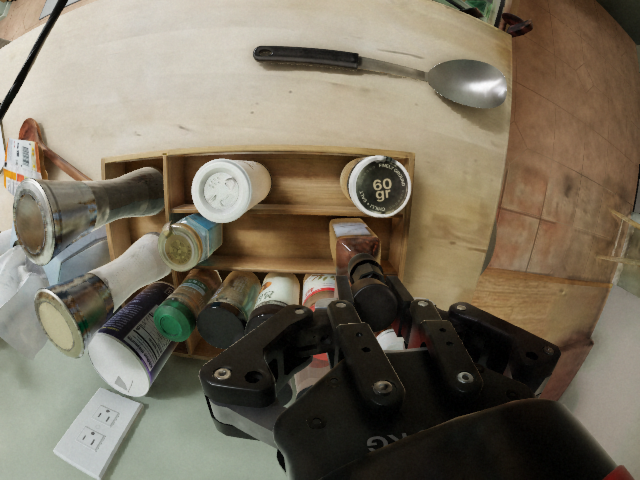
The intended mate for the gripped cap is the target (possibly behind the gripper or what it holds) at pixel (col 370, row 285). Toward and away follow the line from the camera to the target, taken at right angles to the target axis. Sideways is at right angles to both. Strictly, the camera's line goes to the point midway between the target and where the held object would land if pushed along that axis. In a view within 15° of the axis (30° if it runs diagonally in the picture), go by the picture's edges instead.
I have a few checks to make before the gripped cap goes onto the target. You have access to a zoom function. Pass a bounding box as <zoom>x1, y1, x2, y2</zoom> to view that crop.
<zoom>320, 240, 420, 340</zoom>
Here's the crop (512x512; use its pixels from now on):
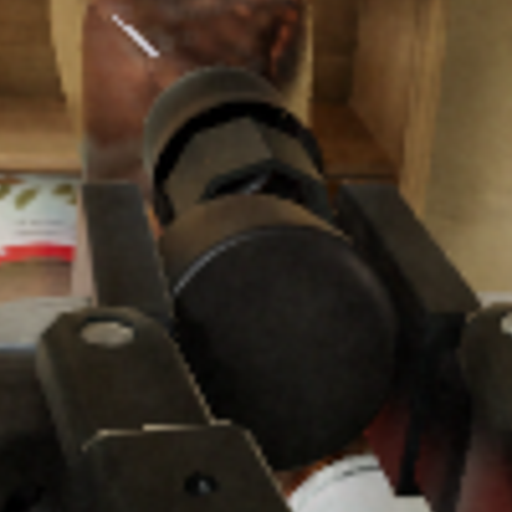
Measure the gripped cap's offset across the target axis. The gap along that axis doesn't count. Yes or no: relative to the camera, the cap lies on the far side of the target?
No
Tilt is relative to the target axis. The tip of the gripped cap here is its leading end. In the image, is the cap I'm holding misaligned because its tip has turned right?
No
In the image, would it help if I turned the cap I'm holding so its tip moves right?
Yes
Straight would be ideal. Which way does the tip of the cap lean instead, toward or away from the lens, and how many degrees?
Away from the lens, 12°
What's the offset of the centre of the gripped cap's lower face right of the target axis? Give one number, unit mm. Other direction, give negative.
-6
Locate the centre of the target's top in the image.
[260, 232]
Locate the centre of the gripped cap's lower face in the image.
[242, 303]
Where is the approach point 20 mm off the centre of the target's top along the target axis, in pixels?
[292, 300]
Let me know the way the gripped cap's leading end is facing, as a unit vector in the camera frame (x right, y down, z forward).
[-0.03, -0.04, 1.00]
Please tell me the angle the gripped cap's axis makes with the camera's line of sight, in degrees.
19°
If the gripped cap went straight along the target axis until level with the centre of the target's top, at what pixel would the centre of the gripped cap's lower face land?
[205, 212]
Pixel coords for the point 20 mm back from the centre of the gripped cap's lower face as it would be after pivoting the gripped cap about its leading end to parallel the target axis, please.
[278, 392]
